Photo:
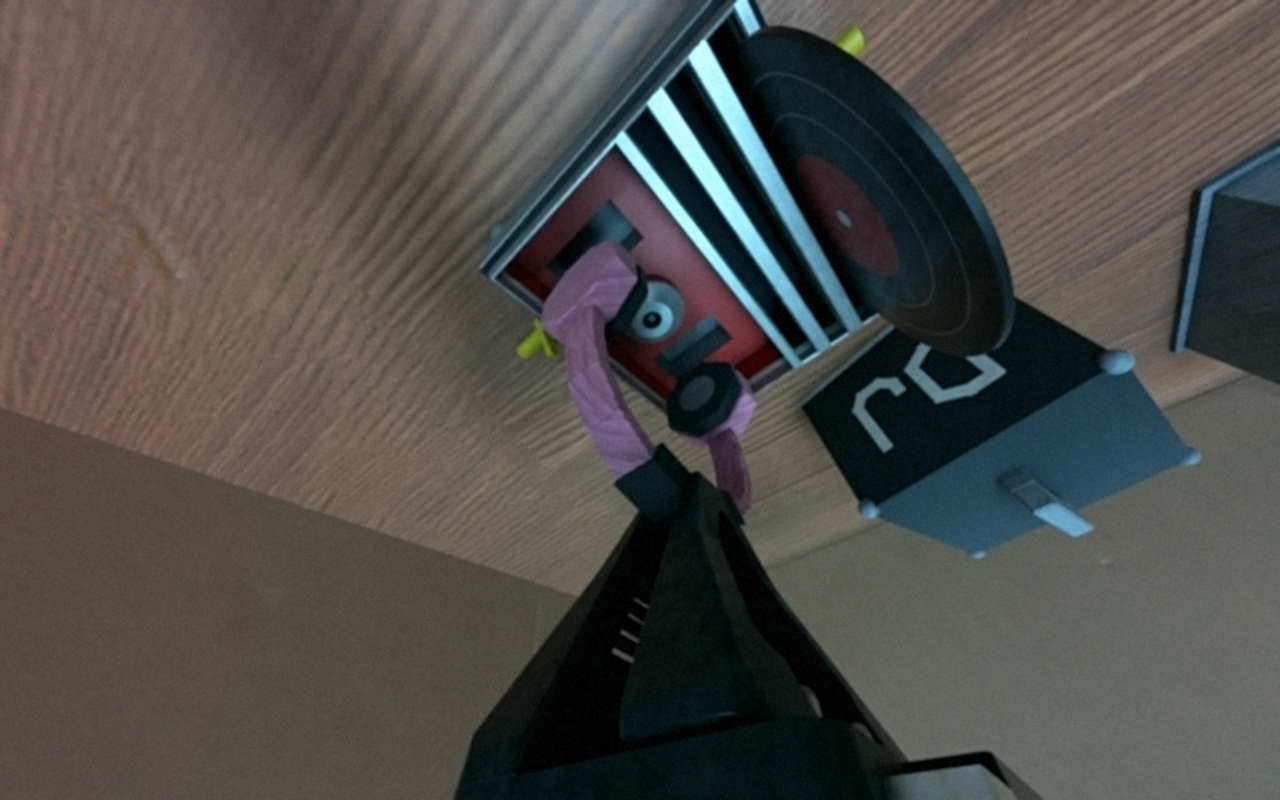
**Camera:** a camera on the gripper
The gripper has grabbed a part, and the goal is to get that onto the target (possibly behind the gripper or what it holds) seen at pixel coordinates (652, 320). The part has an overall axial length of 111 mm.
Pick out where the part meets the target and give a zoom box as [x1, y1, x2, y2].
[470, 140, 780, 450]
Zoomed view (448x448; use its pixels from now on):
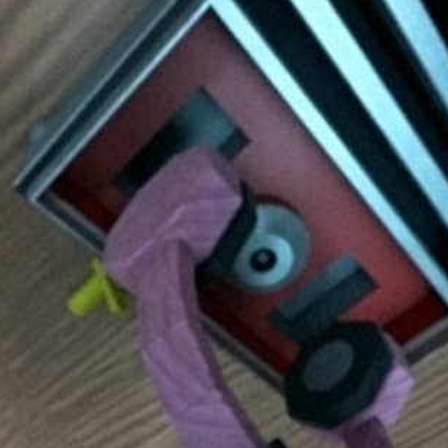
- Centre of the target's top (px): x=263, y=260
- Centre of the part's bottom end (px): x=265, y=279
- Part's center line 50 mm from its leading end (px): x=282, y=369
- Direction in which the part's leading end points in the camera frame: [-0.07, -0.67, 0.74]
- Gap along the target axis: 8.5 mm
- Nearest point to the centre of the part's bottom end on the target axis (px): x=266, y=272
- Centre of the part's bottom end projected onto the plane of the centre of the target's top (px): x=262, y=267
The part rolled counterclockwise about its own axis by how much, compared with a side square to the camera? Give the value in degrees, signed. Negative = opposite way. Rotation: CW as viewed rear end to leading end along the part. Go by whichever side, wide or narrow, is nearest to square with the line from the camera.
31
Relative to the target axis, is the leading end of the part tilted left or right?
Right
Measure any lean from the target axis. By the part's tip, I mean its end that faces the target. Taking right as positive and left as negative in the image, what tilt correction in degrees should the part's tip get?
-2°
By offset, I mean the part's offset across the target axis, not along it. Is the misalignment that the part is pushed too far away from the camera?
Yes
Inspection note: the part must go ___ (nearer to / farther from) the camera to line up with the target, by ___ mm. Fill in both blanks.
Nearer to, 2.8 mm
